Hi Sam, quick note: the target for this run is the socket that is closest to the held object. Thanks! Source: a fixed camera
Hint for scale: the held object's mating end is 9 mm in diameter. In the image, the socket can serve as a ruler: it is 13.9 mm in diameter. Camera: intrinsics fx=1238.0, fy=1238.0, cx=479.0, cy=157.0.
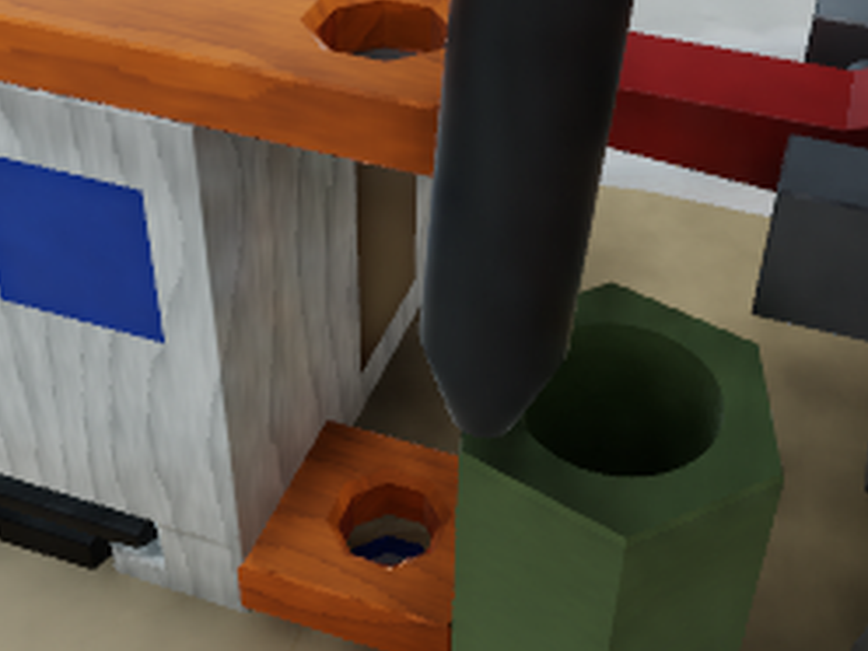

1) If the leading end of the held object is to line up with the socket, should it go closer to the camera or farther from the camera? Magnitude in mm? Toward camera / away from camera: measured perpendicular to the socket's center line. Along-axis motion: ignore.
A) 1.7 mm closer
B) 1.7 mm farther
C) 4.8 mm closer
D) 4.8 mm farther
D

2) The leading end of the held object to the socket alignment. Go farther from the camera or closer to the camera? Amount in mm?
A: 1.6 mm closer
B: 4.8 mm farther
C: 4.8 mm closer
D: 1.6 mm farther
B

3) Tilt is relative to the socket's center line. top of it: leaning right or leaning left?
right

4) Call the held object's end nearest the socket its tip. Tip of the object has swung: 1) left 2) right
1
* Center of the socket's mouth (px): (618, 395)
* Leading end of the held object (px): (482, 415)
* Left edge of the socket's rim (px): (513, 383)
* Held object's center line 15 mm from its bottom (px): (509, 228)
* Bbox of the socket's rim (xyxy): [513, 323, 723, 477]
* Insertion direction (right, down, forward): [-0.04, 0.82, 0.57]
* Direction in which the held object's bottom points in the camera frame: [-0.10, 0.82, 0.57]
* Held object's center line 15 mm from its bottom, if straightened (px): (492, 227)
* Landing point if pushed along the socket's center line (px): (481, 434)
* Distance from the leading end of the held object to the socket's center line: 9.8 mm
